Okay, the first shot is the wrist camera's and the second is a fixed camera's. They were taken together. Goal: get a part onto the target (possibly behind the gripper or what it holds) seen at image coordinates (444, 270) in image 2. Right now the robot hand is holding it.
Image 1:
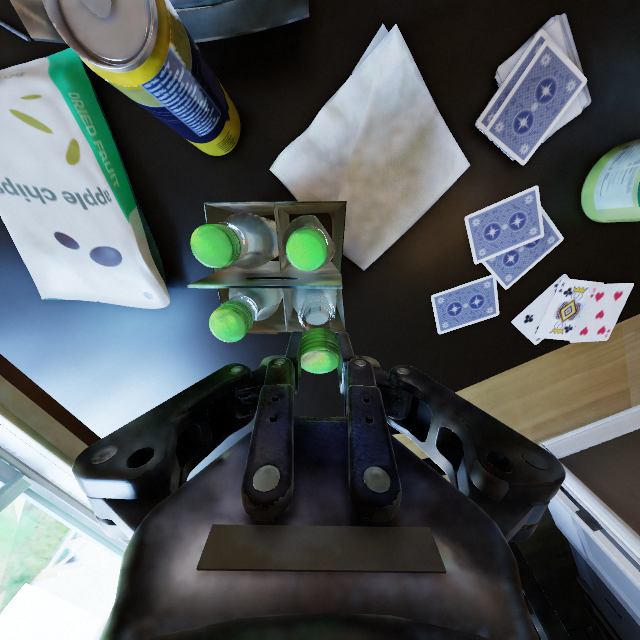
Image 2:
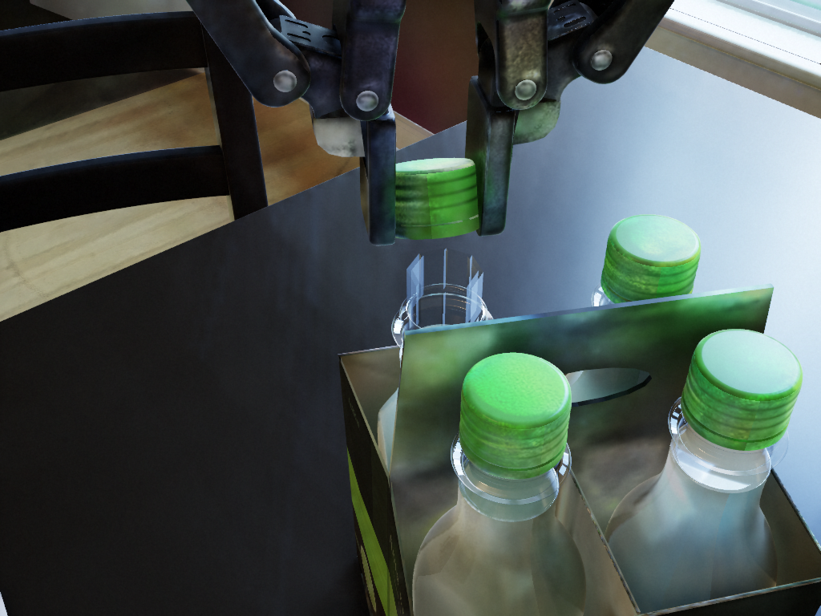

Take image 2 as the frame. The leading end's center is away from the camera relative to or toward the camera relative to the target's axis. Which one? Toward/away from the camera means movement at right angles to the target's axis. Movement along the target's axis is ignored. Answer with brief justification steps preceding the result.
Image 2: leading end at [434, 229], target at [444, 270]
Image 1: leading end at [318, 340], target at [317, 324]
Let g be the gap along the axis, d the offset away from image 2's camera, and s the offset to the right in image 2
s ≈ -3.0 mm
In image 2 it looks 11.1 mm out along the axis: 0.79 g + 0.61 d = 11.1
In image 1 it looks 10.7 mm out along the axis: 0.37 g + 0.9 d - 0.24 s = 10.7
Solving: g = 8.0 mm, d = 7.8 mm
Answer: away
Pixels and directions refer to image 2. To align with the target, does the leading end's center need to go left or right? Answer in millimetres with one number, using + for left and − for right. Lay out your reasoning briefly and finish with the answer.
Leading end at [434, 229], target at [444, 270]
Gap along the axis ≈ 8.0 mm
Pushed straight on, it lands at [434, 252]
Its miss has a component of 10.9 px left
Scale that way ≈ 3.66 px/mm
Offset = 10.9 / 3.66 = 3.0 mm
Answer: -3.0
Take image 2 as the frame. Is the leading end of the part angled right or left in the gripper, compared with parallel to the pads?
right
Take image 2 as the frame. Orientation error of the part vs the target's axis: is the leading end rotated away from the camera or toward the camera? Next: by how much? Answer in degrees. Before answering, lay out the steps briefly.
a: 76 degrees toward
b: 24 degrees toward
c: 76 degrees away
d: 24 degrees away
If it were straight, the part would be seen about 55° from end-on
It's seen about 79° from end-on
Its tail end leans 79 - 55 = 24° away from the camera, so its leading end points toward the camera
Answer: b
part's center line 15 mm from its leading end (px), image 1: [319, 359]
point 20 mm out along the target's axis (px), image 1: [317, 337]
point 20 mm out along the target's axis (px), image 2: [445, 208]
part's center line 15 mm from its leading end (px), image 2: [429, 174]
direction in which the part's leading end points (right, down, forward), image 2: [0.09, 0.96, 0.28]
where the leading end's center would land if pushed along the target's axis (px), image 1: [318, 335]
